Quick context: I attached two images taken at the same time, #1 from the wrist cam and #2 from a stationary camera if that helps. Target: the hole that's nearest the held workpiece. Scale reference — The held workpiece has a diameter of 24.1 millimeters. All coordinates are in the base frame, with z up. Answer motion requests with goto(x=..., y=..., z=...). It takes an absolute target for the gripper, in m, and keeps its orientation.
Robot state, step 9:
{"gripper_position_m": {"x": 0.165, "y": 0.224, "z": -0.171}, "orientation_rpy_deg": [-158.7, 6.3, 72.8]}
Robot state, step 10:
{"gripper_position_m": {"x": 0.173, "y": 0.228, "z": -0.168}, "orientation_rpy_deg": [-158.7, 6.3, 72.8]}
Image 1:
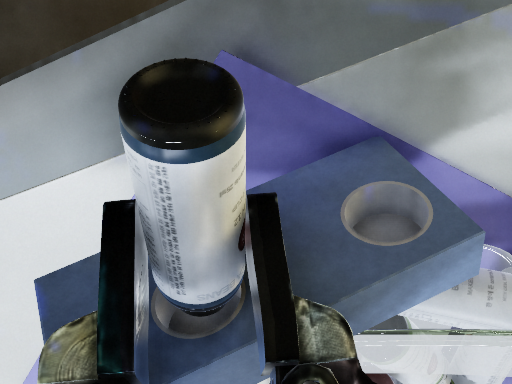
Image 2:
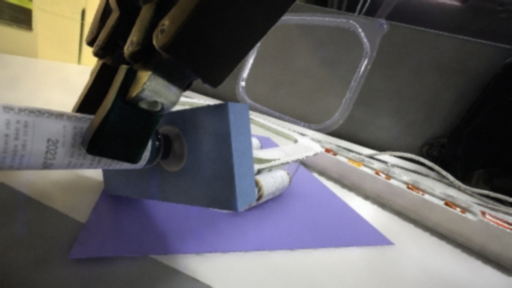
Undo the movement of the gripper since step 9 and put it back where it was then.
goto(x=0.165, y=0.224, z=-0.171)
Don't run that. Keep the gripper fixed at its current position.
goto(x=0.173, y=0.228, z=-0.168)
